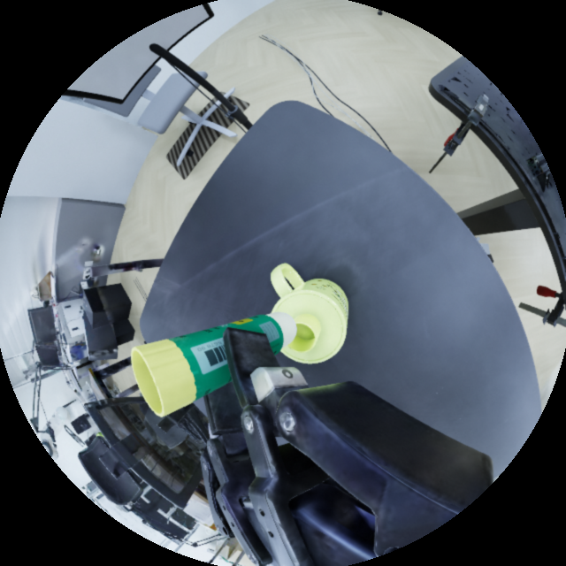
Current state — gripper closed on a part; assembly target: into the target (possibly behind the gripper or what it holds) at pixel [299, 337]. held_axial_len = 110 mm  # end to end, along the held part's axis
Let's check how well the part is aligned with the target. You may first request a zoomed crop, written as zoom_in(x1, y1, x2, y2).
zoom_in(140, 250, 350, 460)
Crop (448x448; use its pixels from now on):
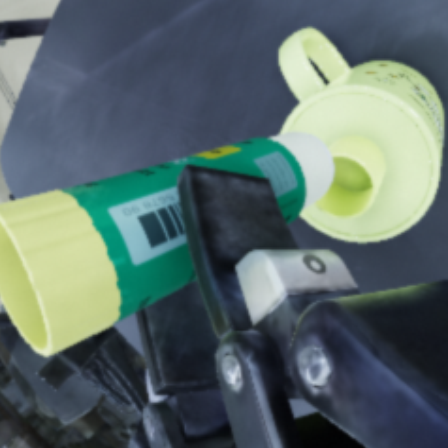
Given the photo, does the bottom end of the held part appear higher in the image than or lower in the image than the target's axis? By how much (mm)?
17.4 mm higher
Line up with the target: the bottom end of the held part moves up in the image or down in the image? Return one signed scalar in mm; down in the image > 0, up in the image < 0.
+17.4
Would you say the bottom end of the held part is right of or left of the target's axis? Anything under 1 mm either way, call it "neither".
left
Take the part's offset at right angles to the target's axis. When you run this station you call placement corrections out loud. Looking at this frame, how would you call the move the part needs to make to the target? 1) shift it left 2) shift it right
2
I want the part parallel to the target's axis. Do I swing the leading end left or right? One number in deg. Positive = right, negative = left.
-11
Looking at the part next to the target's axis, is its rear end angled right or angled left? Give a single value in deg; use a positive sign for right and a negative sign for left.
-11
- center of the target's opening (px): (340, 187)
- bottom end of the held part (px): (304, 165)
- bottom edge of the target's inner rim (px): (339, 216)
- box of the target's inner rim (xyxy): [309, 156, 372, 216]
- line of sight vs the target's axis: 27°
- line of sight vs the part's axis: 33°
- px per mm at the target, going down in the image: 2.1
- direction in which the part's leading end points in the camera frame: [0.50, -0.04, 0.87]
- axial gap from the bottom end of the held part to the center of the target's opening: 23.7 mm
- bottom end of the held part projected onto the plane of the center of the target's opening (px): (323, 146)
